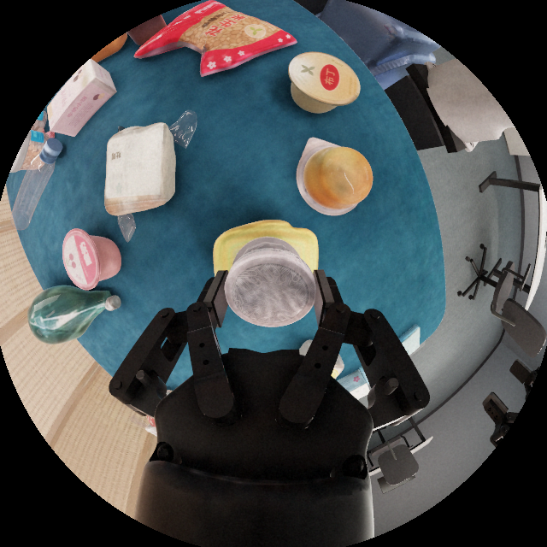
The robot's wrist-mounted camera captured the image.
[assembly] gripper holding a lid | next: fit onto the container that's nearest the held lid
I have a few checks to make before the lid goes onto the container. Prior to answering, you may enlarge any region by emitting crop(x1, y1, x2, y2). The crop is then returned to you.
crop(220, 210, 360, 350)
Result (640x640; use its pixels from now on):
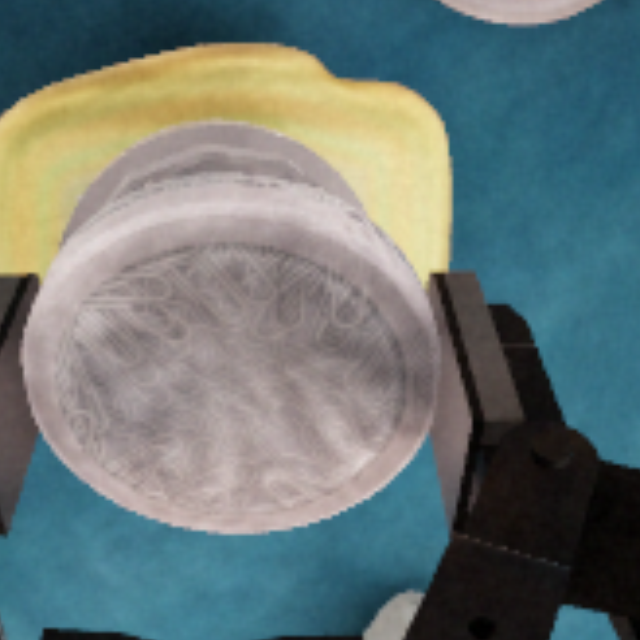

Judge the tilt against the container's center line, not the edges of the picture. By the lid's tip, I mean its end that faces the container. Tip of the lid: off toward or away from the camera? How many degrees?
Toward, 11°

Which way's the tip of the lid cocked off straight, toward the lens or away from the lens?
Toward

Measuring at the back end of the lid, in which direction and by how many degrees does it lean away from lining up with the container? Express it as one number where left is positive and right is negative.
+10°

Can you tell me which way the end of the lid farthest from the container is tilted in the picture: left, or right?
Left
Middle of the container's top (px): (223, 303)
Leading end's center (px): (232, 355)
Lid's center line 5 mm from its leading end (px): (231, 375)
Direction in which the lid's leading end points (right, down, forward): [0.03, -0.54, 0.84]
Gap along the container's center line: 24.4 mm
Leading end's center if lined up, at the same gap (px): (236, 360)
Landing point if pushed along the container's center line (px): (220, 299)
